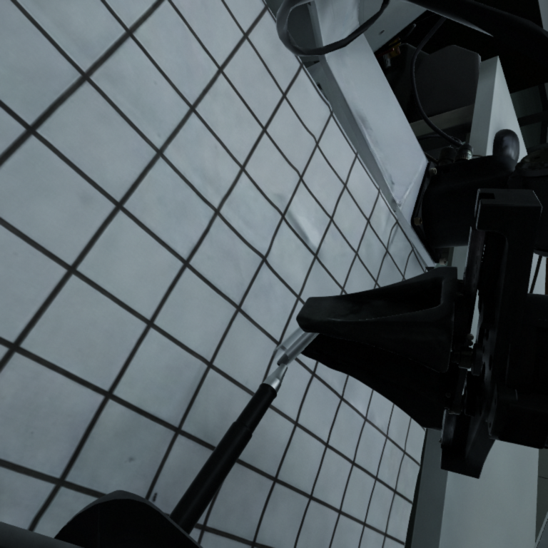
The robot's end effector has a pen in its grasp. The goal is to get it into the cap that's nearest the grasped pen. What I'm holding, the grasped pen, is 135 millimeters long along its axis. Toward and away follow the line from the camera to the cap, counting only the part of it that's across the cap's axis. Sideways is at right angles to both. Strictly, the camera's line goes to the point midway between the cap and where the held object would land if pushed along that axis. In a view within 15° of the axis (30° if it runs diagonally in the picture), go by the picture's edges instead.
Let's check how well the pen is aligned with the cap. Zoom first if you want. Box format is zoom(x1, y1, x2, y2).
zoom(220, 320, 320, 420)
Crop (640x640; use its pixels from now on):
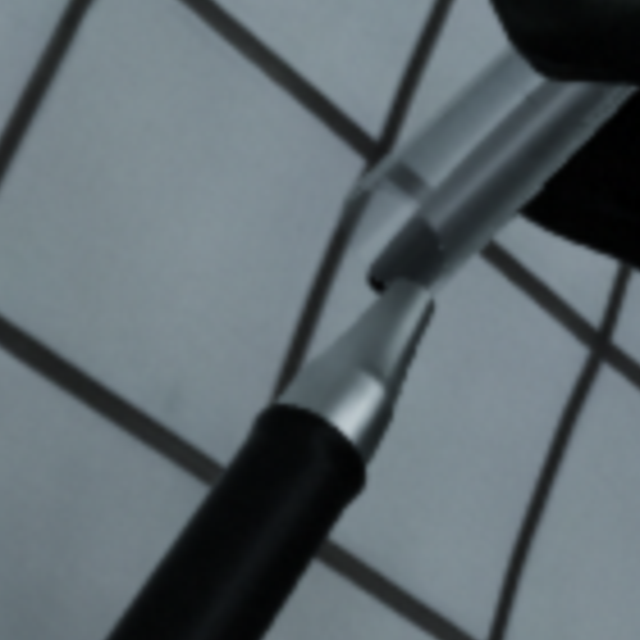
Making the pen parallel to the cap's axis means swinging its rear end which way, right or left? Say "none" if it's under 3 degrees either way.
left
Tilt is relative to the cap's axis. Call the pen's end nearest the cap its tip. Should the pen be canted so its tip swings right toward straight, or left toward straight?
Right
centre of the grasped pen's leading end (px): (414, 294)
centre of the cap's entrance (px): (393, 242)
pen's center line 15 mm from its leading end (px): (313, 445)
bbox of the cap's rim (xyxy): [344, 191, 444, 294]
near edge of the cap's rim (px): (419, 215)
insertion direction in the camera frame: [0.59, -0.43, 0.69]
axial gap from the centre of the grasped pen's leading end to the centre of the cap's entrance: 3.4 mm
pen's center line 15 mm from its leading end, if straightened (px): (288, 423)
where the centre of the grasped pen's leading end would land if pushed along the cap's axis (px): (441, 267)
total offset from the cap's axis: 4.3 mm
